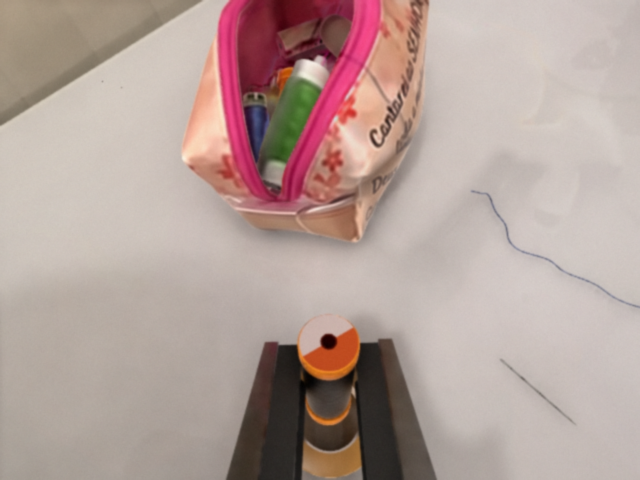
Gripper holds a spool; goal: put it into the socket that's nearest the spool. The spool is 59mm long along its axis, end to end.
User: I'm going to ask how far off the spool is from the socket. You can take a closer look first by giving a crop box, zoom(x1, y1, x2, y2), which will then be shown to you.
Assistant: zoom(190, 290, 380, 480)
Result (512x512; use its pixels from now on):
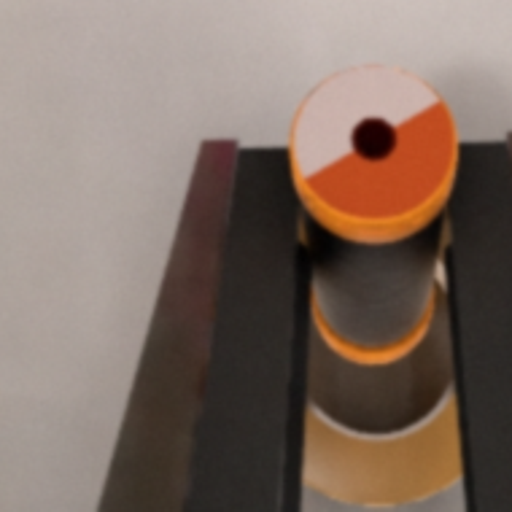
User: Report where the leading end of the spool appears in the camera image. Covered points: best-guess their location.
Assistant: (372, 300)
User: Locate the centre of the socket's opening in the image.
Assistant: (373, 331)
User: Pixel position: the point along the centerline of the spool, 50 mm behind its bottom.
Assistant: (373, 170)
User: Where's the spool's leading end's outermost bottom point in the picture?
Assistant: (372, 365)
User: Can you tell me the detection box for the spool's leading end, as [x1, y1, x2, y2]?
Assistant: [312, 240, 432, 365]
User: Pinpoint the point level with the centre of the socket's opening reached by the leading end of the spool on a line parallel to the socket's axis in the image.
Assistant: (372, 301)
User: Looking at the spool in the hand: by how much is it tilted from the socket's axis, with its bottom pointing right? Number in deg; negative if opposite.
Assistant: 0
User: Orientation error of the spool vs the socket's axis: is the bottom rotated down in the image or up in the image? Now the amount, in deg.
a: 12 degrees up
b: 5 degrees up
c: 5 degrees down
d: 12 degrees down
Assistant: d
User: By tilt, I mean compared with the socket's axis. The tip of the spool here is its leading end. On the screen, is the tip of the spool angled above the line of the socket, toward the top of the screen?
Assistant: No
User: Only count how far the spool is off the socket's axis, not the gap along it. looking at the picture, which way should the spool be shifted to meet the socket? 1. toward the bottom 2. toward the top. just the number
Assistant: 1
